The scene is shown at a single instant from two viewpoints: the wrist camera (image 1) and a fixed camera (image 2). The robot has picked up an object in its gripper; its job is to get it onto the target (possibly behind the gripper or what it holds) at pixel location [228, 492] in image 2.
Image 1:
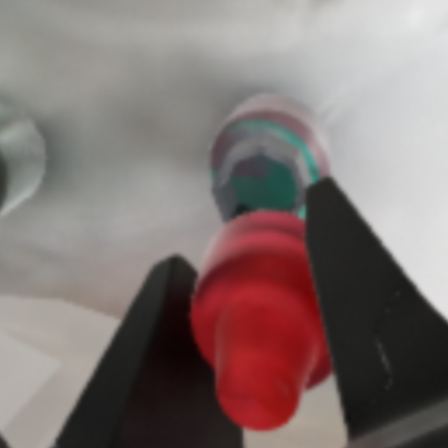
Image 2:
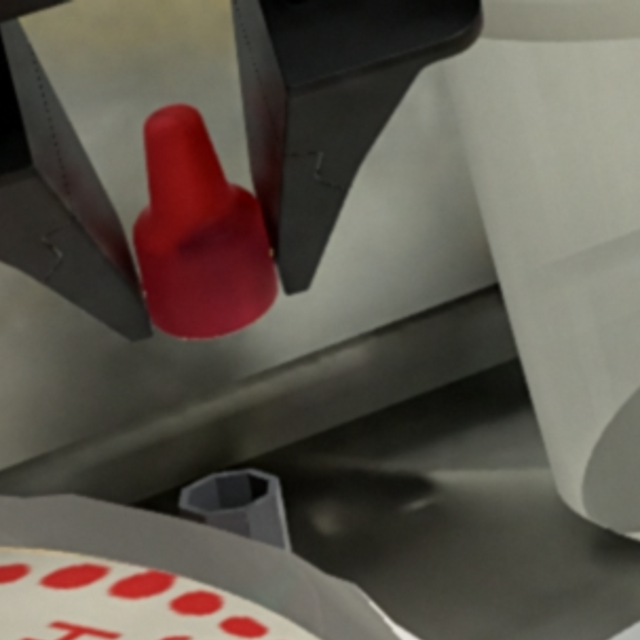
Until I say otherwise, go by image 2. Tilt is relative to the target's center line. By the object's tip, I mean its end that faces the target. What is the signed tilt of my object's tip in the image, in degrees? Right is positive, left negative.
5.0°
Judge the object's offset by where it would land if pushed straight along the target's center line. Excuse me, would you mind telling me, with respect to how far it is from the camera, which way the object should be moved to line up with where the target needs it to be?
Farther from the camera
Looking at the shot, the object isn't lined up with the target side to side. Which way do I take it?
Left
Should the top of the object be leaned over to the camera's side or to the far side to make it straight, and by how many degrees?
To the far side, 7.6 degrees.
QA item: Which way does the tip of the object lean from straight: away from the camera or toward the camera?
The tip leans 7.6° away from the camera.
